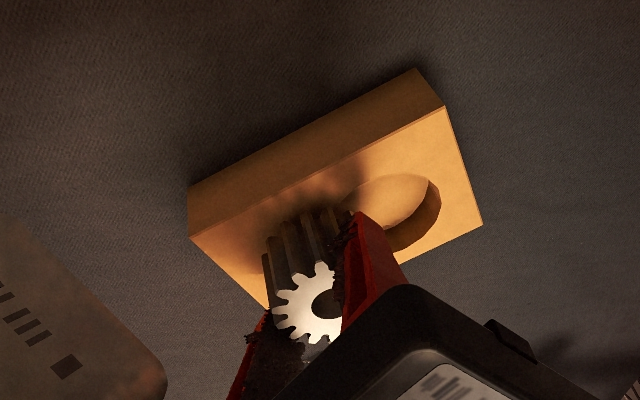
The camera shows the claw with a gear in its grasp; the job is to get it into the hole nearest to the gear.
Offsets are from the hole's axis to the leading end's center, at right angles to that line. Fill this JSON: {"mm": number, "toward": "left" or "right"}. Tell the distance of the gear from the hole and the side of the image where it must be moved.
{"mm": 28.3, "toward": "right"}

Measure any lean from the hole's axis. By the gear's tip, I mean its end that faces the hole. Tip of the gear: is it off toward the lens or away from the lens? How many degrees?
Away from the lens, 5°
